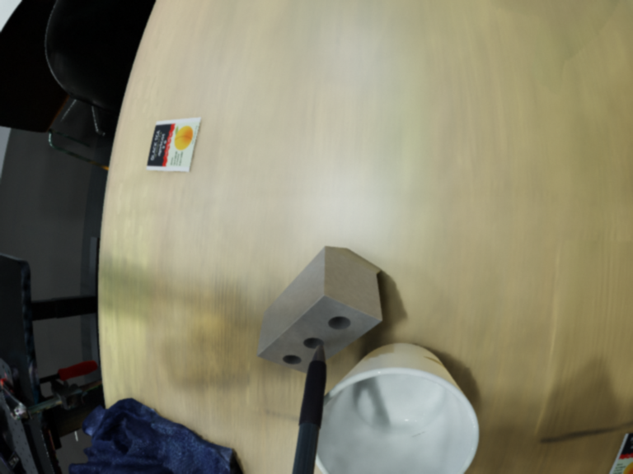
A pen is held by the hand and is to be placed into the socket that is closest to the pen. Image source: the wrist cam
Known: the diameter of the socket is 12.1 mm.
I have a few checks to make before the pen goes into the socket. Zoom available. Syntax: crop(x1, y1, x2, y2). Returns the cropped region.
crop(260, 330, 370, 440)
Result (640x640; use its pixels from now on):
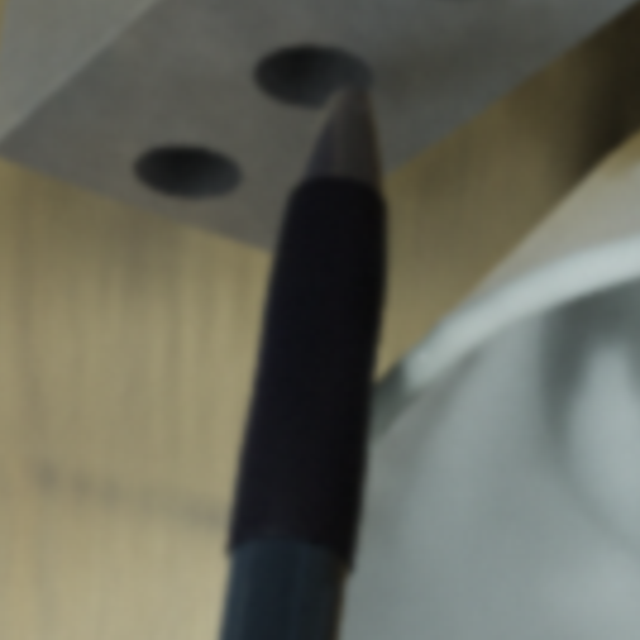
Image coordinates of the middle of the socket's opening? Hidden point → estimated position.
(313, 77)
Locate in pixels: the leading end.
(351, 97)
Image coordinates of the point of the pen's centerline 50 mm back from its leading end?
(291, 531)
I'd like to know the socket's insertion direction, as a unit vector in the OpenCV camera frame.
[0.03, -0.63, 0.78]
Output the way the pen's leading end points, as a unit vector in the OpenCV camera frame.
[0.11, -0.51, 0.86]
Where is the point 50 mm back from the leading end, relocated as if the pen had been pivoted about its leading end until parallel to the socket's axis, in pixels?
(336, 563)
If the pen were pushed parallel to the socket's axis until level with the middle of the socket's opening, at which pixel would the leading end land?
(352, 87)
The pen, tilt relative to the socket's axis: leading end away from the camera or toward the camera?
Away
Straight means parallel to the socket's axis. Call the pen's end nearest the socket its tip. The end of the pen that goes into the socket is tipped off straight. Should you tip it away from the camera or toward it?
toward
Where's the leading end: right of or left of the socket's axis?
Right
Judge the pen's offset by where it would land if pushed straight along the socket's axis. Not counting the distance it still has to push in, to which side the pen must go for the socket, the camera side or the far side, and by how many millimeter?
To the camera side, 1.7 mm.
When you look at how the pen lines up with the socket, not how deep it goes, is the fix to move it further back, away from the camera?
No
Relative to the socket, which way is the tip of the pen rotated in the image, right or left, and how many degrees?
Right, 4.6 degrees
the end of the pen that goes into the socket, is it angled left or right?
right
